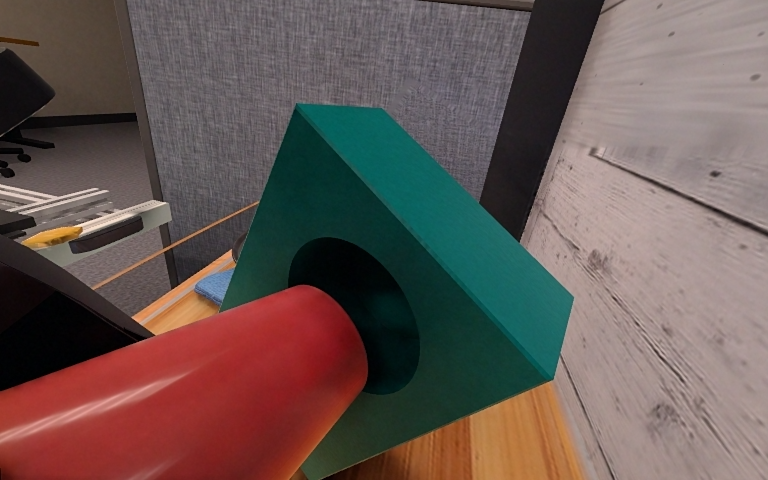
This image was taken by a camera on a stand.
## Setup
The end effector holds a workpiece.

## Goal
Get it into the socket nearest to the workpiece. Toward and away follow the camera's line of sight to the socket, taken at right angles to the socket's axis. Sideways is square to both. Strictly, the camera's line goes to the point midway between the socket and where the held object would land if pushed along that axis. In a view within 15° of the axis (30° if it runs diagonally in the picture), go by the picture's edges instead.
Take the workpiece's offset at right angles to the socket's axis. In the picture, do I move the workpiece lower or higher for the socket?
Move it higher in the picture.

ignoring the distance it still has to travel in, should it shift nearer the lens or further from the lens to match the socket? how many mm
nearer the lens, 10.3 mm

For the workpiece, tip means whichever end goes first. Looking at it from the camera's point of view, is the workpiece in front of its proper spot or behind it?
behind

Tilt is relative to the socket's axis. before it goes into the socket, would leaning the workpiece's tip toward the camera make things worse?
yes

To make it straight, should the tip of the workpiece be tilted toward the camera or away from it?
The tip should be tilted 2° away from the camera.
